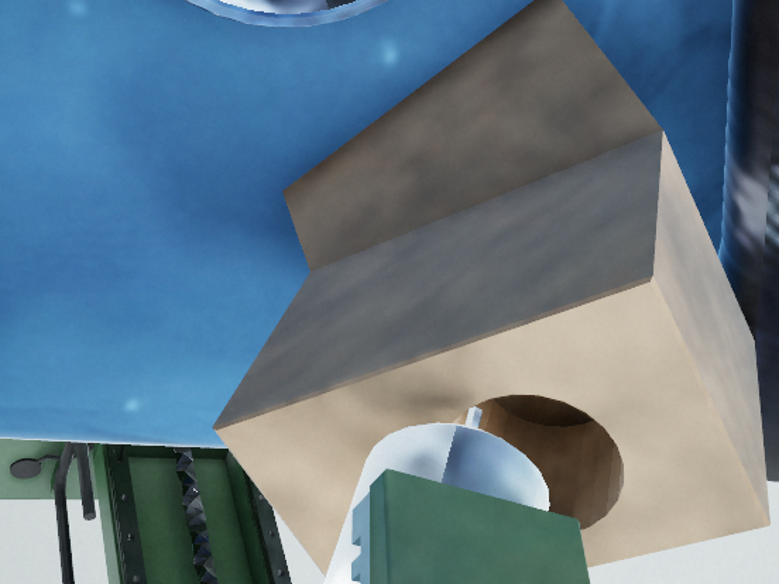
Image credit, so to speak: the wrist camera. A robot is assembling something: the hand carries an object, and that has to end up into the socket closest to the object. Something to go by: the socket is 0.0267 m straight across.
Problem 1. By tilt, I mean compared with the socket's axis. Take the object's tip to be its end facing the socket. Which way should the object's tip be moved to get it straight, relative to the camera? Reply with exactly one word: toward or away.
away
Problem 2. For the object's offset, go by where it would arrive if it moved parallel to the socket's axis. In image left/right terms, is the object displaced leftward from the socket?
Yes
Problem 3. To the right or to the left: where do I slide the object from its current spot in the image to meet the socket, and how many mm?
To the right, 9.5 mm
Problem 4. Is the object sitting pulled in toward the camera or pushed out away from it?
Pulled in toward the camera, 9.5 mm.
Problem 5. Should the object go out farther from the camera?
Yes
